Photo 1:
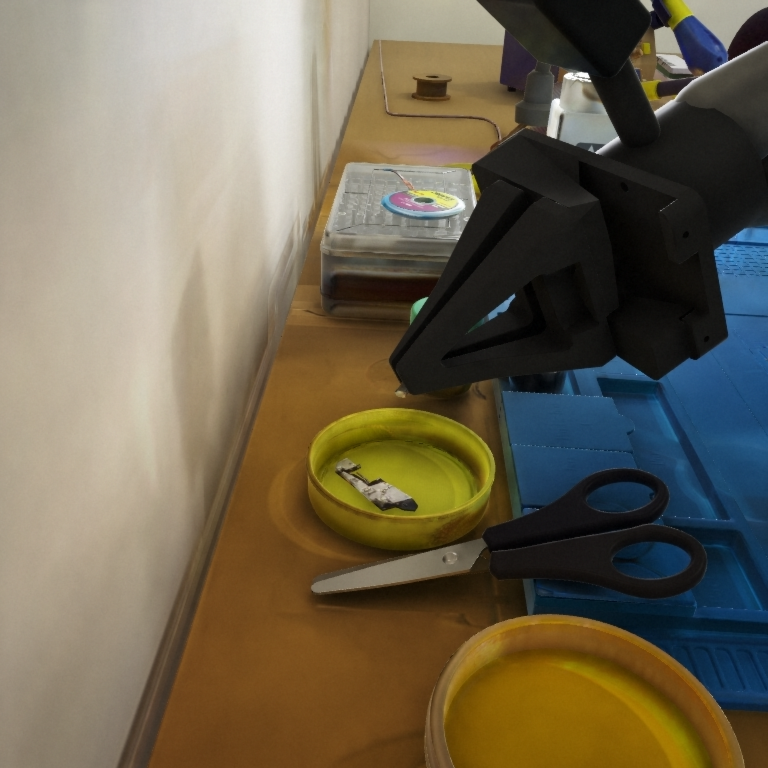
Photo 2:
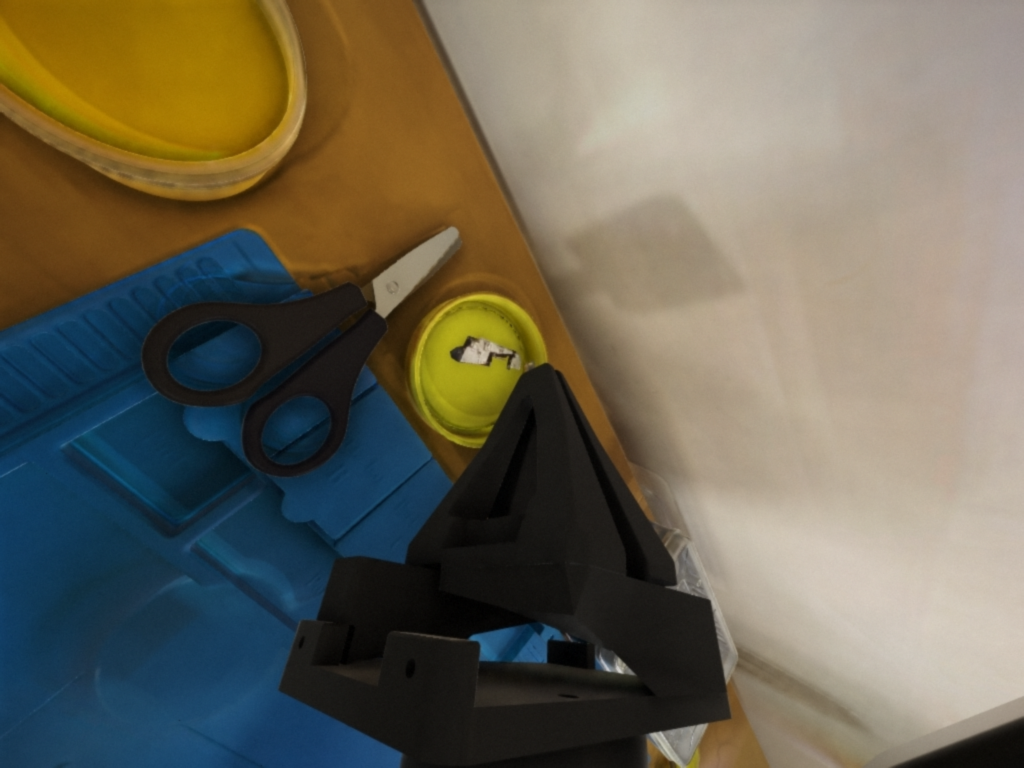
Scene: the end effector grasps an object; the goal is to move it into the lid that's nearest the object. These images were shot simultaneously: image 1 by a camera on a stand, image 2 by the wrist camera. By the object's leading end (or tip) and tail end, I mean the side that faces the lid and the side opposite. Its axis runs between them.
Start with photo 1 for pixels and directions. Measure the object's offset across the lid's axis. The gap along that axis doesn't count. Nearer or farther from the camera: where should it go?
farther
